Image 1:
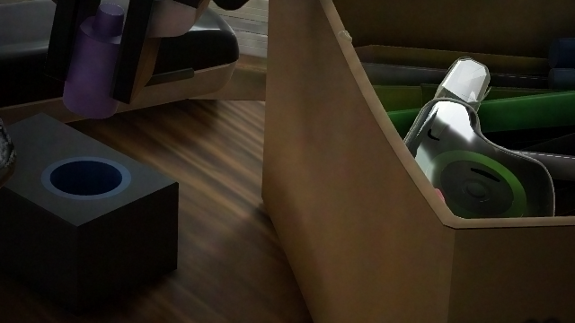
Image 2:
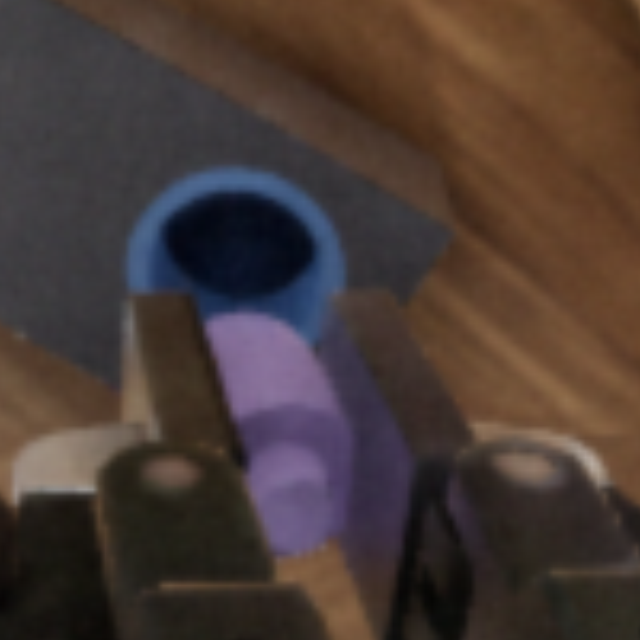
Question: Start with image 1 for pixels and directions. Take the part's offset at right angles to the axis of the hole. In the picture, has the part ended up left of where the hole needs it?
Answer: No
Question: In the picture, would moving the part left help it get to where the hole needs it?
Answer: Yes
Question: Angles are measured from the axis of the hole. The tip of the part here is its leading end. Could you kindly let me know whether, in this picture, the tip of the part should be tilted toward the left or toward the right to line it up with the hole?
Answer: The tip should be tilted toward the right.
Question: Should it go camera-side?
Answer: No.
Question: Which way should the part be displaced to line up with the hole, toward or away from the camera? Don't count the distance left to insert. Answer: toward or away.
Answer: away
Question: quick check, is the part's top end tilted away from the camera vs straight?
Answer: no
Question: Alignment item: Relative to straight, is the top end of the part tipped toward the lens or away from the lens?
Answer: The top end is tipped 2.8° toward the lens.
